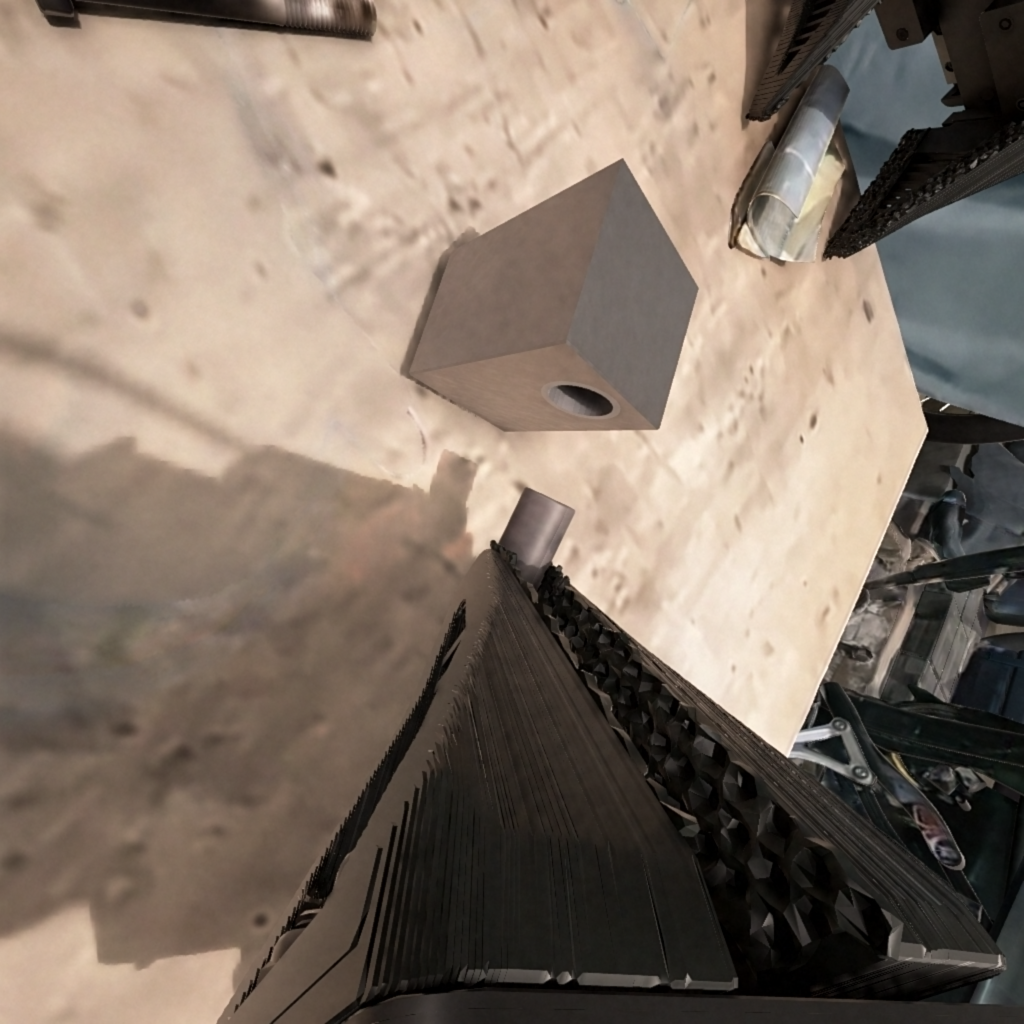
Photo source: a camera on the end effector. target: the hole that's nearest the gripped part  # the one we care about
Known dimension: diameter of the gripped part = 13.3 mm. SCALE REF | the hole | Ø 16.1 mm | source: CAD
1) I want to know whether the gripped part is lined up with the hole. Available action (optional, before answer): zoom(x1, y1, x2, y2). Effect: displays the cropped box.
zoom(440, 310, 740, 610)
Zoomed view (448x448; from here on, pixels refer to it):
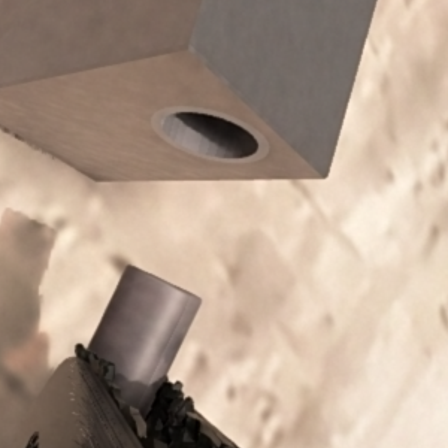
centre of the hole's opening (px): [209, 136]
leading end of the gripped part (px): [165, 281]
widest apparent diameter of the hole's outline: 100 px
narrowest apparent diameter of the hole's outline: 40 px
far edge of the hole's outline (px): [203, 154]
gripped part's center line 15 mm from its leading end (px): [124, 365]
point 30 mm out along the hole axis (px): [155, 312]
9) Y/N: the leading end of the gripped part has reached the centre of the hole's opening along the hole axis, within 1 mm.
no
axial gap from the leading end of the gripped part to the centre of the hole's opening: 25 mm
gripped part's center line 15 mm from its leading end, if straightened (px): [138, 371]
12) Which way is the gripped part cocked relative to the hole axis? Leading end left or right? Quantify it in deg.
right, 8.9°
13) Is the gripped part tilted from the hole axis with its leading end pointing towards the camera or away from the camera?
towards
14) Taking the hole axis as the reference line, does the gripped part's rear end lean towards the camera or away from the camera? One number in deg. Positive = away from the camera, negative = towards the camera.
8.6
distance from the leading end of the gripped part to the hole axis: 0 mm
